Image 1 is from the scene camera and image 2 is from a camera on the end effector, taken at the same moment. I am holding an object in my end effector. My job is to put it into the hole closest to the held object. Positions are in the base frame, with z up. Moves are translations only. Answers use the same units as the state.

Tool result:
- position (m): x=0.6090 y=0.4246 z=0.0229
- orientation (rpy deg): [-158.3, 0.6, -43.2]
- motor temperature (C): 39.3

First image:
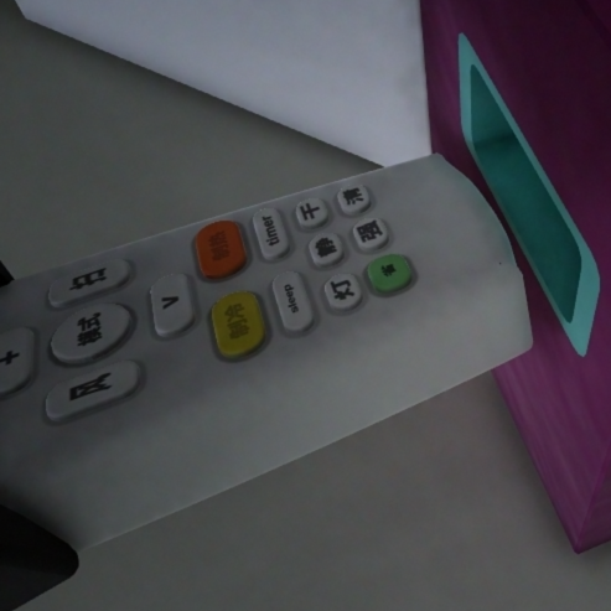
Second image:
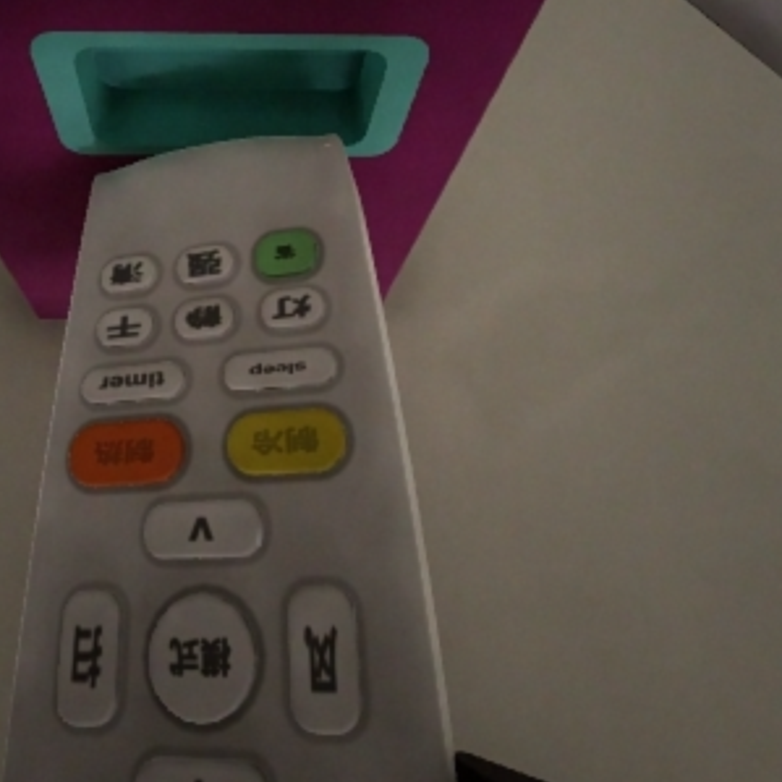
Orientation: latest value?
[-158.3, 0.6, -43.2]
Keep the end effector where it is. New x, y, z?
x=0.6090 y=0.4246 z=0.0229
